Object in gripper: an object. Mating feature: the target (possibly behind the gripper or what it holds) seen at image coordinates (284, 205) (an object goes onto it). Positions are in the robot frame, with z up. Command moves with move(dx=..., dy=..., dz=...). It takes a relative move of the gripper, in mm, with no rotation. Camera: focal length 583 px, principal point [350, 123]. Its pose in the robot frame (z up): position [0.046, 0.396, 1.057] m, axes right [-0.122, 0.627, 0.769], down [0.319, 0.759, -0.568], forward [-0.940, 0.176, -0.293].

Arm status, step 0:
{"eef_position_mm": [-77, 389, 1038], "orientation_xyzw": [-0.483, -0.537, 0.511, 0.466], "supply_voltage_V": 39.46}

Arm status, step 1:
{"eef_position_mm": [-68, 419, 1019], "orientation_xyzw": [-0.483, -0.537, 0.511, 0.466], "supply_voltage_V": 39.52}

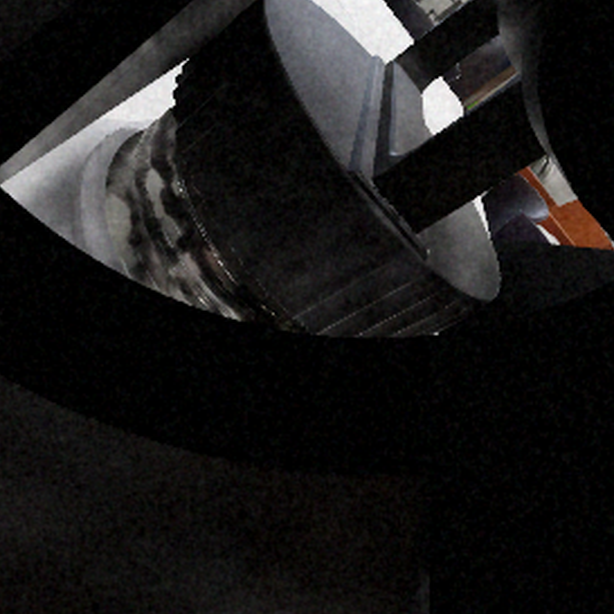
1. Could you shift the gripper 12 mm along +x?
move(dx=12, dy=0, dz=0)
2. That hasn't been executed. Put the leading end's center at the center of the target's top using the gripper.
move(dx=-3, dy=0, dz=-7)
